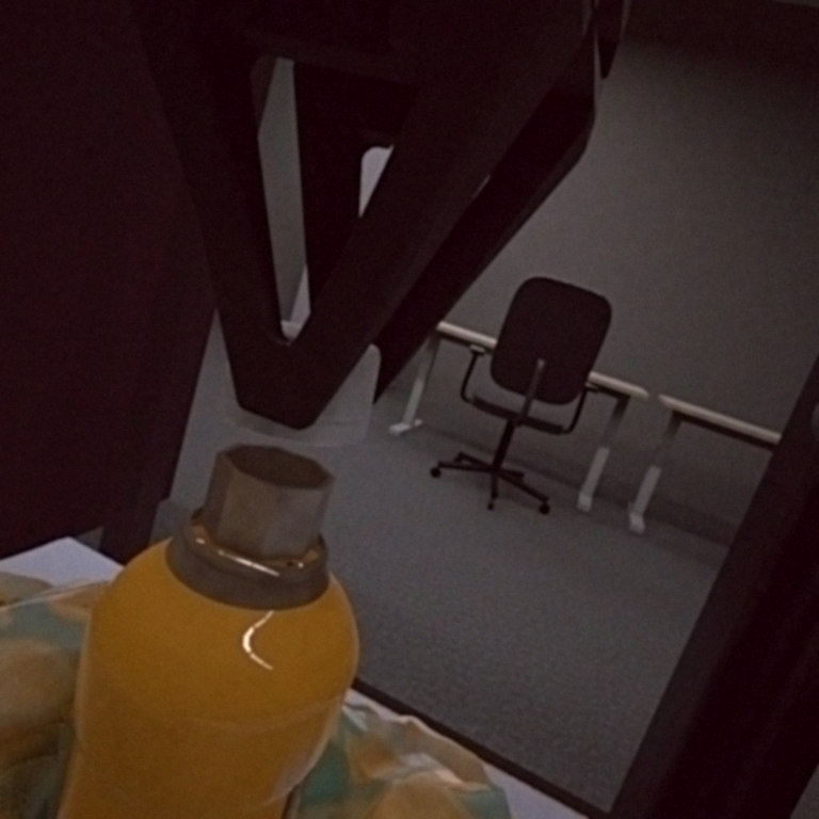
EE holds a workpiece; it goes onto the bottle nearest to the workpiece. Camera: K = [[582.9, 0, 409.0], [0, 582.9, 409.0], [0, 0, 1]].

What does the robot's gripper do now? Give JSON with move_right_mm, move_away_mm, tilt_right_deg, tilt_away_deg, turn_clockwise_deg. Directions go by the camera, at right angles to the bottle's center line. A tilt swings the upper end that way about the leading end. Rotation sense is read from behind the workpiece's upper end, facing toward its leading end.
{"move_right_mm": -0.6, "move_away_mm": 0.1, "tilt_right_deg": 4, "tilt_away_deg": -1, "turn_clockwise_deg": 0}

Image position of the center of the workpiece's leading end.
(293, 421)

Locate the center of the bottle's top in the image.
(278, 465)

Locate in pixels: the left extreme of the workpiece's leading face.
(219, 407)

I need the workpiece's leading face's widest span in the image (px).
150 px

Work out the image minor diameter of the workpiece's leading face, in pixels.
38 px

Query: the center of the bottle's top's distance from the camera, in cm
13.0 cm

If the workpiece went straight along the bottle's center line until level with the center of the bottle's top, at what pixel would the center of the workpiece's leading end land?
(281, 466)
